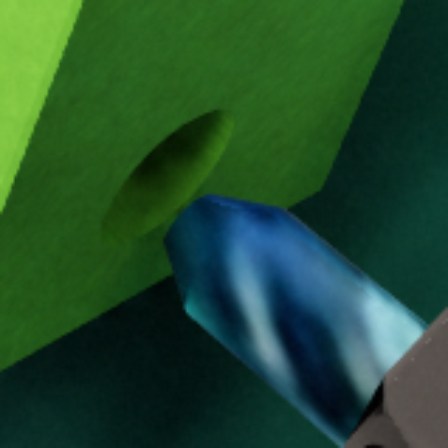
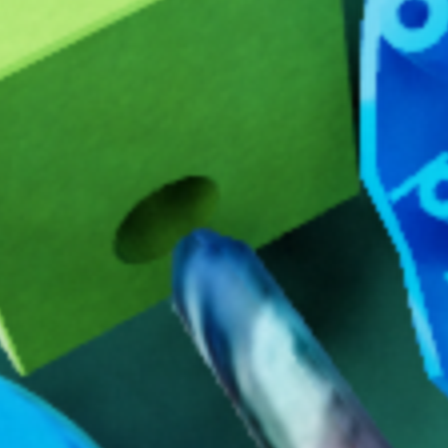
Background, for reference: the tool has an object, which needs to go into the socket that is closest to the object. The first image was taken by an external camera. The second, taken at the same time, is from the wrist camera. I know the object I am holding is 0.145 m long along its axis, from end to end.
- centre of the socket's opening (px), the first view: (167,178)
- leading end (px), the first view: (188,220)
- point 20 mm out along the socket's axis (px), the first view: (334,332)
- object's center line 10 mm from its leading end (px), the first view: (271,290)
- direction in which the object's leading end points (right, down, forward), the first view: [-0.70, -0.59, 0.41]
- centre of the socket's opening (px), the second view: (166,220)
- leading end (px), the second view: (191,245)
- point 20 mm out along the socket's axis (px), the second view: (247,337)
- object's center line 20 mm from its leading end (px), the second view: (264,356)
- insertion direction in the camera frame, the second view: [-0.52, -0.72, 0.47]
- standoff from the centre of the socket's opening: 2.6 mm
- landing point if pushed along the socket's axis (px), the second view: (181,230)
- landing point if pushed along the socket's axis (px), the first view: (167,200)
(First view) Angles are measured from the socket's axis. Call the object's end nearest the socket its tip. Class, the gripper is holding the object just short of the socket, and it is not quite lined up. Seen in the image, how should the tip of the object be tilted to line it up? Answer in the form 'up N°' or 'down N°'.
up 2°
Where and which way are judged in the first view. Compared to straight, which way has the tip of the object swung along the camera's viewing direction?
Away from the camera
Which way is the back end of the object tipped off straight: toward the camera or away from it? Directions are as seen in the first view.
The back end is tipped toward the camera.
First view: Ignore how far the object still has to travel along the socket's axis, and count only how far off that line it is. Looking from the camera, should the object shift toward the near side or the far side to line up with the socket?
Near side
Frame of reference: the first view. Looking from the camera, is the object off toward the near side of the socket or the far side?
Far side
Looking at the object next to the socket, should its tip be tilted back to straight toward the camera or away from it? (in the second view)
Its tip should be tilted back toward the camera.
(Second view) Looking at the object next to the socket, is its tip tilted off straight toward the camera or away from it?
Its tip is tilted off away from the camera.
